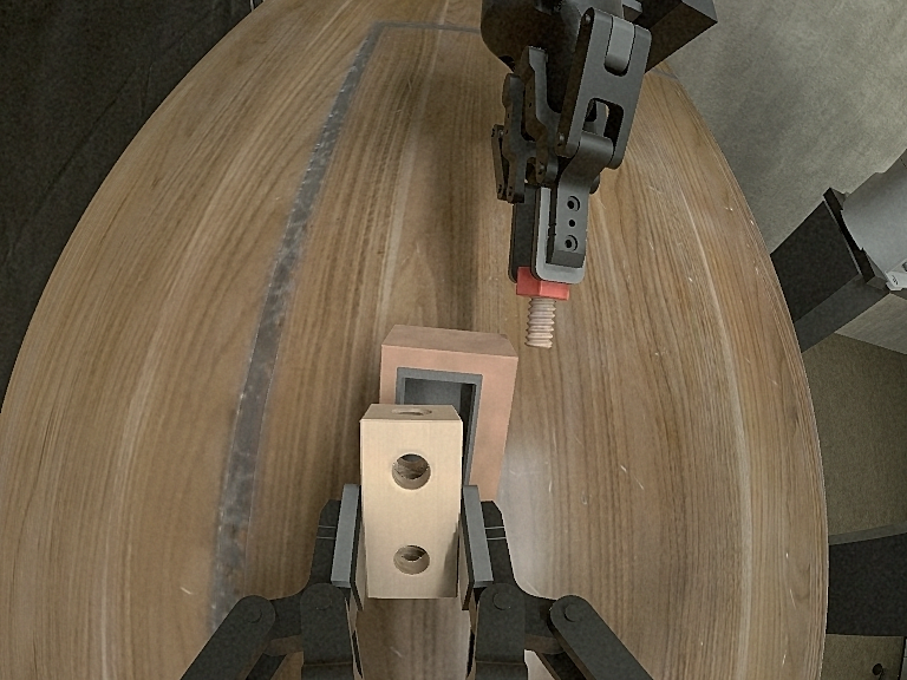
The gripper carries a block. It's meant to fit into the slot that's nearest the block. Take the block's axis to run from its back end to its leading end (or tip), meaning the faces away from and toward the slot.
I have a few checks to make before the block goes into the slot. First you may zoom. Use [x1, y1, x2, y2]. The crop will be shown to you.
[270, 330, 570, 630]
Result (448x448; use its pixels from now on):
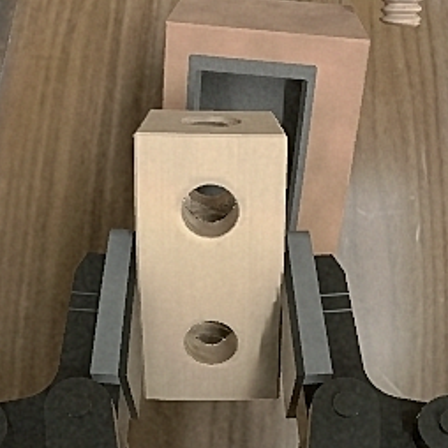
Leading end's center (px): [210, 231]
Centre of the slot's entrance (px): [243, 175]
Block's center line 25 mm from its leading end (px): [210, 271]
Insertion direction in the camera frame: [0.00, -0.24, 0.97]
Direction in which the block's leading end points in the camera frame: [-0.10, 0.00, 1.00]
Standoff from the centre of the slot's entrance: 30.2 mm
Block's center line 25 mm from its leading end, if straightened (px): [199, 295]
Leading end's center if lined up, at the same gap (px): [237, 233]
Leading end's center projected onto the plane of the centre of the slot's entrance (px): [219, 174]

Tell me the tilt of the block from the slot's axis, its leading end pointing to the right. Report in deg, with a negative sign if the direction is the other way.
-4

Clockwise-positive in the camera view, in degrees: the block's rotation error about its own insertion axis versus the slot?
-3°

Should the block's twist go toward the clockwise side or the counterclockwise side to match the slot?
clockwise

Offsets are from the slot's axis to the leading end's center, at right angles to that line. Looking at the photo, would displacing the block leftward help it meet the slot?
No

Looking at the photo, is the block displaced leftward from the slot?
Yes

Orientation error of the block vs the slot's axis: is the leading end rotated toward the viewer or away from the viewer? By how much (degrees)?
Away, 14°

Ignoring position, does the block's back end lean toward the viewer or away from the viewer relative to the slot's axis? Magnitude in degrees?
Toward, 14°
